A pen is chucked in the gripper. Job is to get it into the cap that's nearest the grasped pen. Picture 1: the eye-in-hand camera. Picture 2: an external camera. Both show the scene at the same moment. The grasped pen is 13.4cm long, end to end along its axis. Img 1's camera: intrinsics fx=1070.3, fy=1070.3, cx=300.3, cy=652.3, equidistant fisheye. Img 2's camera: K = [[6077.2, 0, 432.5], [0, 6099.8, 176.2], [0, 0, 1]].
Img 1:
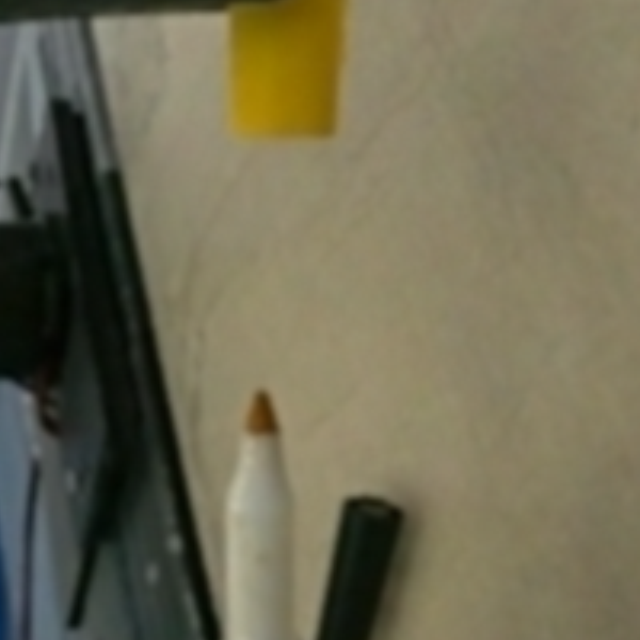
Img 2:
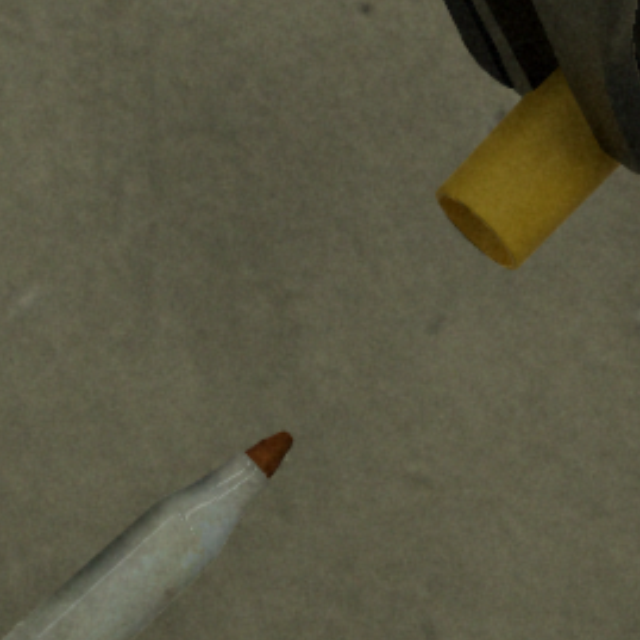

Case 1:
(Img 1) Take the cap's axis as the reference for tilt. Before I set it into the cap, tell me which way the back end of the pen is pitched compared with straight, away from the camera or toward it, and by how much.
Away from the camera by 5°
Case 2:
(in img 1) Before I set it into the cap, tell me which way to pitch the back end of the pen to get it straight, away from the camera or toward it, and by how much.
Toward the camera by 5°
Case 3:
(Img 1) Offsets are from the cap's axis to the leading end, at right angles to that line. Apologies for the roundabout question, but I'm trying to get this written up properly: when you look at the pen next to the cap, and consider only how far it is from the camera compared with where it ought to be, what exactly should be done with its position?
Move it farther from the camera
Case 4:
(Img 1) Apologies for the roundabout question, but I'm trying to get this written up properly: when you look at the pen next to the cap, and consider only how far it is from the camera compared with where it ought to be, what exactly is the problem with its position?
It's too close to the camera
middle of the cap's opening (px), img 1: (283, 133)
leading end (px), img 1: (262, 390)
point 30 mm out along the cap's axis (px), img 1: (277, 409)
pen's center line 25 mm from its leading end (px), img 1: (262, 584)
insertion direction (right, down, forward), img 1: [0.03, -0.84, -0.54]
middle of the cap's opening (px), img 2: (475, 230)
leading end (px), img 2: (290, 434)
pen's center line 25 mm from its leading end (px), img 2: (95, 614)
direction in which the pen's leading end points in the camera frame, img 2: [0.73, -0.67, 0.16]
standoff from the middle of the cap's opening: 27 mm
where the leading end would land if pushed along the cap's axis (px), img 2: (484, 231)
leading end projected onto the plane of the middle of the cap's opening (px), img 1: (265, 135)
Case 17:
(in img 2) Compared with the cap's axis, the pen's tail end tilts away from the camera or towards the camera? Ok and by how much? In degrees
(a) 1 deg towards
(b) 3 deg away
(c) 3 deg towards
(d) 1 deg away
b
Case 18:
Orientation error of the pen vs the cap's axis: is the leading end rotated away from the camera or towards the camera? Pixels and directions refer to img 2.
towards
